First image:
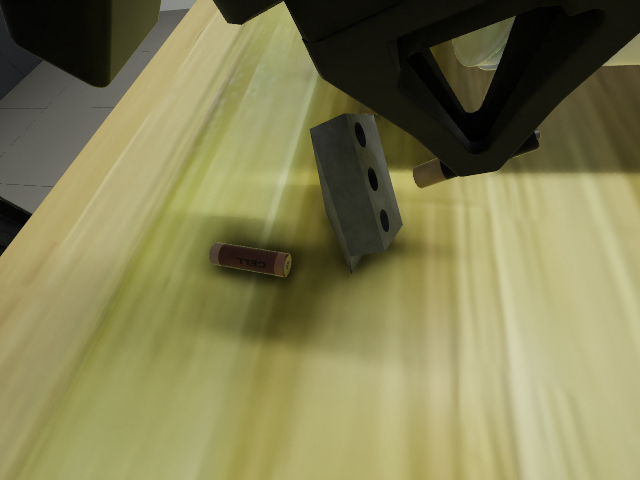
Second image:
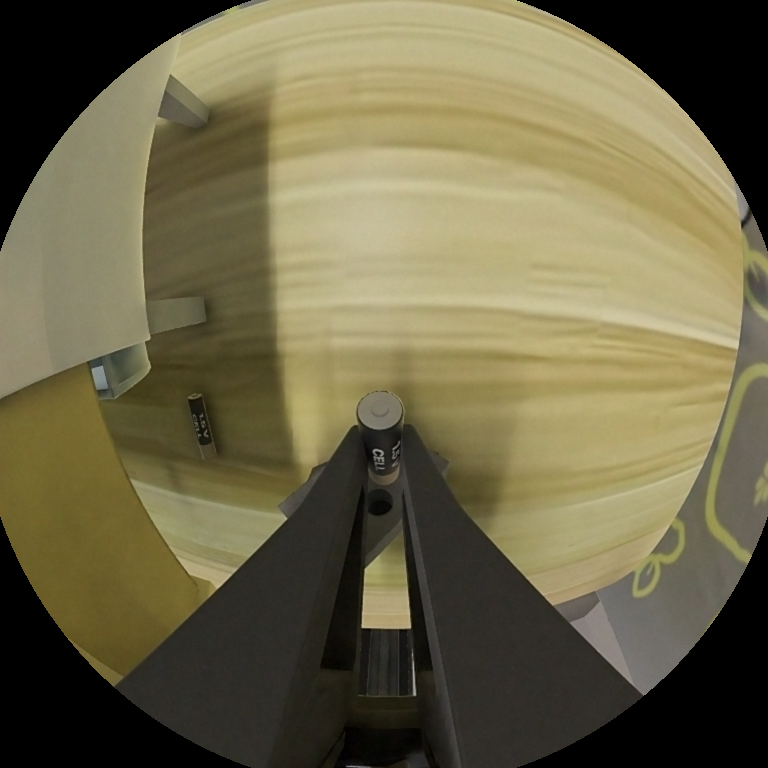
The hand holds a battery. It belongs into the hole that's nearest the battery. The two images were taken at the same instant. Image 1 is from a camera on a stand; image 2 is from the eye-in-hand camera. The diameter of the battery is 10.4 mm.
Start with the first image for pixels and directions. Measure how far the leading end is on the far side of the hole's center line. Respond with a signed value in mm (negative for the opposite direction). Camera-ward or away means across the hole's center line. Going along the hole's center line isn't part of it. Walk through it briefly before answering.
The first image: leading end at (417, 178), hole at (373, 179)
The second image: leading end at (383, 471), hole at (378, 502)
Let g be the gap along the axis, d the offset away from the first image's camera, and s the offset downward in the first image
s ≈ 5.1 mm
In the first image it looks 19.2 mm out along the axis: 0.95 g + 0.33 d - 0.01 s = 19.2
In the second image it looks 10.2 mm out along the axis: 0.37 g + 0.8 d + 0.47 s = 10.2
Solving: g = 20.1 mm, d = 0.5 mm
Final answer: 0.5
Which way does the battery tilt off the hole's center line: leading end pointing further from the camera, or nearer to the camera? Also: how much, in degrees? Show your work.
If it were straight, the battery would be seen about 79° from end-on
It's seen about 70° from end-on
Its back end leans 79 - 70 = 9° nearer to the camera, so its leading end points further from the camera
Final answer: Further, 9°
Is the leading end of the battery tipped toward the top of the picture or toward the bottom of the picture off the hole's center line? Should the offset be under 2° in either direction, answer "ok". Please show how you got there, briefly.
Leading end at (417, 178)
30 mm back along its center line: (492, 150)
If it were straight, that would be at (494, 157)
The difference has a component of 7.1 px toward the top of the picture
At about 2.6 px/mm, that's 7.1 / 2.6 = 2.7 mm
Its back end leans asin(2.7 / 30) = 5° that way, so its leading end points toward the bottom of the picture
Final answer: Down
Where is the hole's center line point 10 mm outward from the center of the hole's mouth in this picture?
(392, 173)
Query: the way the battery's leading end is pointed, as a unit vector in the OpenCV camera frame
[-0.72, 0.20, 0.67]
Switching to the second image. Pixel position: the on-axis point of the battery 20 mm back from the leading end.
(382, 450)
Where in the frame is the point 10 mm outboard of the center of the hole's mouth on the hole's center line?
(376, 492)
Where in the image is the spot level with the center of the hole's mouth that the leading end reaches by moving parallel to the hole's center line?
(386, 493)
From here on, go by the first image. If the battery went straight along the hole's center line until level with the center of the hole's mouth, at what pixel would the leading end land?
(375, 189)
